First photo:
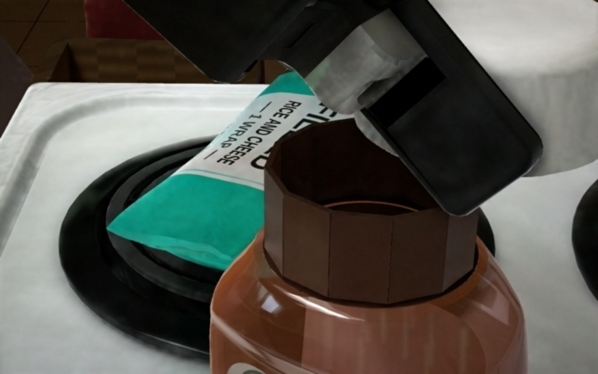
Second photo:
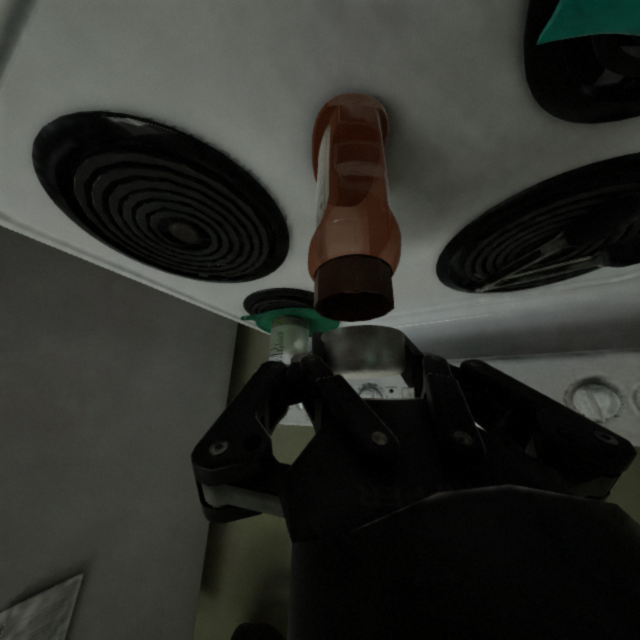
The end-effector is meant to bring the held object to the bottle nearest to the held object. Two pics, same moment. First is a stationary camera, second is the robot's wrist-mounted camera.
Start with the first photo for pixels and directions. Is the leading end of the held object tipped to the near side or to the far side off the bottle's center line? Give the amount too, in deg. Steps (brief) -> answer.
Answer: Leading end at [482, 119]
20 mm back along its center line: [492, 28]
If it were straight, that would be at [491, 28]
The difference has a component of 0.5 px to the far side
At about 1.75 px/mm, that's 0.5 / 1.75 = 0.3 mm
Its rear end leans asin(0.3 / 20) = 1° that way, so its leading end points to the near side
=> near side, 1°
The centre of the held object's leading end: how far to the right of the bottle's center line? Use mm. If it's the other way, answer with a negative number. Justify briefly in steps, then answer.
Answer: Leading end at [482, 119], bottle at [374, 163]
Gap along the axis ≈ 12.1 mm
Pushed straight on, it lands at [477, 170]
Its miss has a component of 102.9 px right
Scale that way ≈ 4.66 px/mm
Offset = 102.9 / 4.66 = 22.1 mm
=> 22.1
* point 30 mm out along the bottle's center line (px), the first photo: [381, 32]
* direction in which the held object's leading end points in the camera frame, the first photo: [-0.02, 0.88, 0.47]
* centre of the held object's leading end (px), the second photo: [361, 338]
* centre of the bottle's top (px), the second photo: [353, 308]
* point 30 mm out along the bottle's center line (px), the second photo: [355, 358]
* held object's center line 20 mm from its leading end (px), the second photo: [362, 368]
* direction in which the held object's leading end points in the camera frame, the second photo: [0.01, -0.94, 0.35]
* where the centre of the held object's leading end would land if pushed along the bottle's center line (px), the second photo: [360, 320]
